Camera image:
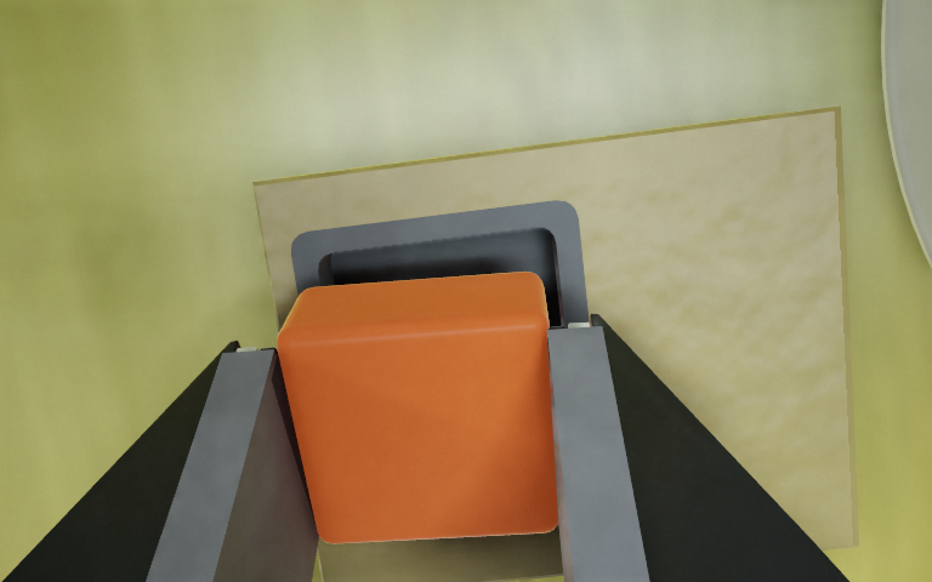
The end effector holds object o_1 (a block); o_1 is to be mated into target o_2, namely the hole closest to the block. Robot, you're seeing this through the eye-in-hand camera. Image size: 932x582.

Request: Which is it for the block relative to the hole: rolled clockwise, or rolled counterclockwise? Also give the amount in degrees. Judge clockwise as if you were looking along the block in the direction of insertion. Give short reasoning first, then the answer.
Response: Across its leading end, its midline runs from [319, 387] to [547, 372]
Matched to the hole, that would run from [320, 391] to [547, 368]
So it's rolled about 2° clockwise
So: 2° clockwise
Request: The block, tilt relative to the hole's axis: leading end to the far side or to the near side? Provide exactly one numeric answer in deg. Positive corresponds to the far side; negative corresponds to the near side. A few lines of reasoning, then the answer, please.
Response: If it were straight, the block would be seen about 17° from end-on
It's seen about 31° from end-on
Its tail end leans 31 - 17 = 14° to the far side, so its leading end points to the near side
So: -14
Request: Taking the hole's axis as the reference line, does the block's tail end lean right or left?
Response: Right
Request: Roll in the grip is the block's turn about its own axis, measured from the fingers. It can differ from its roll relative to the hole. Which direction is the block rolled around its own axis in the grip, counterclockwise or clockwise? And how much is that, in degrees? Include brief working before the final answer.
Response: Across its leading end, its midline runs from [319, 387] to [547, 372]
Square in the fingers, that would run from [319, 387] to [547, 372]
So it's rolled about 0°
So: 0°
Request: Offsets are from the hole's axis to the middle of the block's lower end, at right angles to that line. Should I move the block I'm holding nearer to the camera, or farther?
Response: I should move it nearer.
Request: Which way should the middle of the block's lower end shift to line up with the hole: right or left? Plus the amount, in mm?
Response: 1.6 mm right
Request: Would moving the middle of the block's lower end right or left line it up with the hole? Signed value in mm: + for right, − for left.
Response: 1.6
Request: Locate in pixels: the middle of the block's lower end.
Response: [432, 379]
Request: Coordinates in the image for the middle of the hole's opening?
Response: [449, 356]
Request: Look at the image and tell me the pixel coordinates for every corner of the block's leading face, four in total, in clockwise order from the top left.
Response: [299, 283], [541, 265], [553, 466], [338, 478]
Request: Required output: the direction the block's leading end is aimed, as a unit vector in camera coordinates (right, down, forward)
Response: [0.03, -0.42, 0.91]
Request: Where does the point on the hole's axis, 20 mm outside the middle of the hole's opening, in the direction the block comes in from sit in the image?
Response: [440, 400]
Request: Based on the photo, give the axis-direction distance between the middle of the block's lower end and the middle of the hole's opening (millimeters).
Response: 7.4
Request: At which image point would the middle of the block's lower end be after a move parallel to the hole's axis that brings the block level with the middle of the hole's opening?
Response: [436, 364]
